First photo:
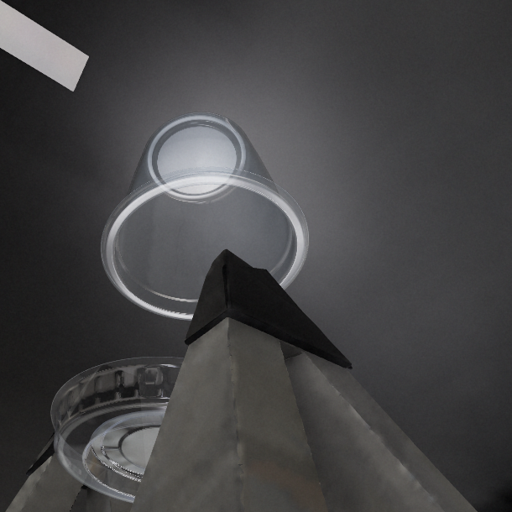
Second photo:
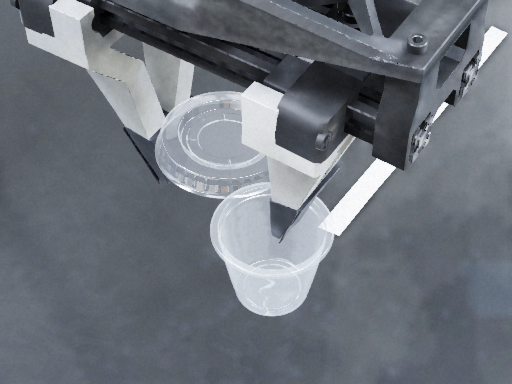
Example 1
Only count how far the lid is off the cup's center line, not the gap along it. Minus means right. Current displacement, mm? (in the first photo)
7.9 mm
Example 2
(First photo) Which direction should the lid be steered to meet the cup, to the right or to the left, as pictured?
It should be steered to the right.
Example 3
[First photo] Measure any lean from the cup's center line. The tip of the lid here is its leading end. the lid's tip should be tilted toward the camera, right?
yes
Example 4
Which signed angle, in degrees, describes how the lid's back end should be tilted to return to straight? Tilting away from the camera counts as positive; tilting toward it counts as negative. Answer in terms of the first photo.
+2°
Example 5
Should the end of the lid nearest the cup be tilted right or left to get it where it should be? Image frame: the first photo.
left
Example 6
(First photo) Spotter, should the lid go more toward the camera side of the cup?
Yes
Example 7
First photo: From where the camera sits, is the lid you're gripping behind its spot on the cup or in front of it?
Behind
